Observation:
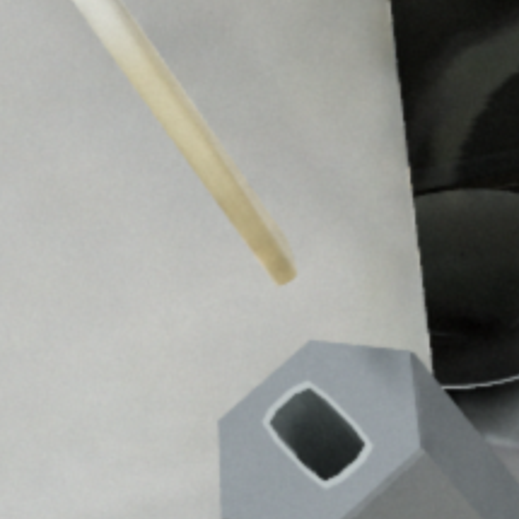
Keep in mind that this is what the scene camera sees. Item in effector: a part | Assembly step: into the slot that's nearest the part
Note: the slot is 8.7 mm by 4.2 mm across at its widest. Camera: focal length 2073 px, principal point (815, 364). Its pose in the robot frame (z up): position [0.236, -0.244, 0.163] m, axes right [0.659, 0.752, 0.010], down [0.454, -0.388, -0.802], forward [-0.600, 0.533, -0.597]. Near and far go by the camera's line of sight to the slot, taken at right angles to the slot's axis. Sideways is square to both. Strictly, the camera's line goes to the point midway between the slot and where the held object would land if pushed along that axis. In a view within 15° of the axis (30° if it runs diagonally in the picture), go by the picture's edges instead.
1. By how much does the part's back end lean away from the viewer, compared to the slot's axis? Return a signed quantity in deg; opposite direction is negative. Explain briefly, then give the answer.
If it were straight, the part would be seen about 49° from end-on
It's seen about 63° from end-on
Its back end leans 63 - 49 = 14° away from the viewer, so its leading end points toward the viewer
Answer: 14
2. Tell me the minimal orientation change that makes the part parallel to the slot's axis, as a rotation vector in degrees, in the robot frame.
[6, 13, 6]
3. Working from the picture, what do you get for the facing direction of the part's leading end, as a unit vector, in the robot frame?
[0.21, 0.32, -0.92]
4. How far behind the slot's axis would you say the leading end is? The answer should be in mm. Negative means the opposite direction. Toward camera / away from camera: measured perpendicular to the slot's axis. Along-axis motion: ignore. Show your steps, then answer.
Leading end at (281, 261), slot at (316, 433)
Gap along the axis ≈ 12.7 mm
Pushed straight in, it lands at (368, 365)
Its miss has a component of 19.1 px away from the viewer
Scale that way ≈ 10.1 px/mm
Offset = 19.1 / 10.1 = 1.9 mm
Answer: 1.9
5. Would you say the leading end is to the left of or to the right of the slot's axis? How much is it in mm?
Right, 5.8 mm
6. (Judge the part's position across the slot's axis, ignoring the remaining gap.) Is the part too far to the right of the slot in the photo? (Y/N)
Y
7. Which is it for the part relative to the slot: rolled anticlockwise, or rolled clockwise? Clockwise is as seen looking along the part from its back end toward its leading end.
Clockwise
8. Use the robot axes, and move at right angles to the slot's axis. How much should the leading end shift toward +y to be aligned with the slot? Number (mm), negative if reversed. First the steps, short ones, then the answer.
Move to the right ≈ -5.8 mm, along [0.09, 0.90, 0.42]
Move away from the viewer ≈ -1.9 mm, along [-1.00, 0.07, 0.06]
y: -5.8 × 0.9 + -1.9 × 0.07 = -5.4 mm
Answer: -5.4
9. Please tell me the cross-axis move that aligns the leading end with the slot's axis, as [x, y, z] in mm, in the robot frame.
[1.4, -5.4, -2.6]
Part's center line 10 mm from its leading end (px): (198, 144)
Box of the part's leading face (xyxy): [262, 233, 299, 289]
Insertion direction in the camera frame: [0.29, 0.55, 0.78]
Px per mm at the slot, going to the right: 14.5
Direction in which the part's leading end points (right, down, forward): [0.37, 0.71, 0.60]
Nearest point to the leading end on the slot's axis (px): (224, 332)
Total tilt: 15°
